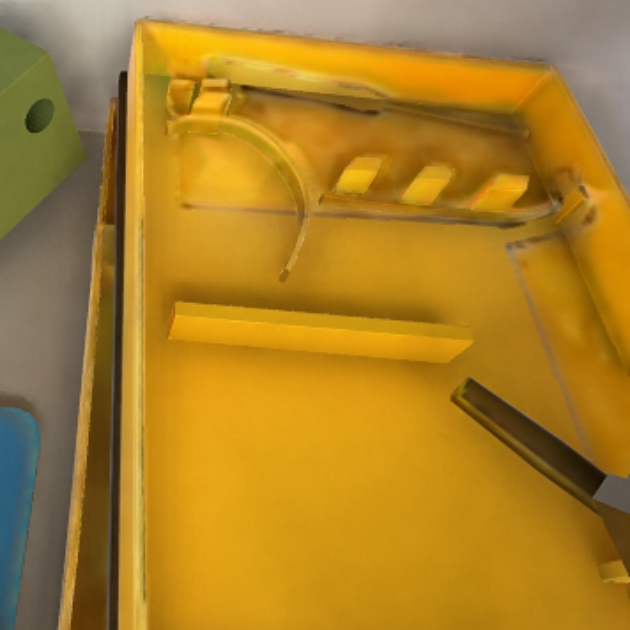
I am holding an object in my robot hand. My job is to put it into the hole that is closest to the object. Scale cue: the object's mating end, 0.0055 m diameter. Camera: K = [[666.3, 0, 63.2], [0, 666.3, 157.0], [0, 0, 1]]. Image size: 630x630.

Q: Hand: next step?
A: Swing the object's rear end 5° toward the top of the picture and 13° to the near side, pivoting on its leading end. Shift the object 1.7 mm toward the top of the picture and 5.4 mm to the near side. Then guide it straight in.
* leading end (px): (458, 387)
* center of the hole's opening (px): (39, 116)
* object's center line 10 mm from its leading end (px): (525, 437)
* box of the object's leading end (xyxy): [447, 374, 468, 399]
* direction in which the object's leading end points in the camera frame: [-0.72, -0.57, 0.40]
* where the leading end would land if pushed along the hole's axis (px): (48, 130)
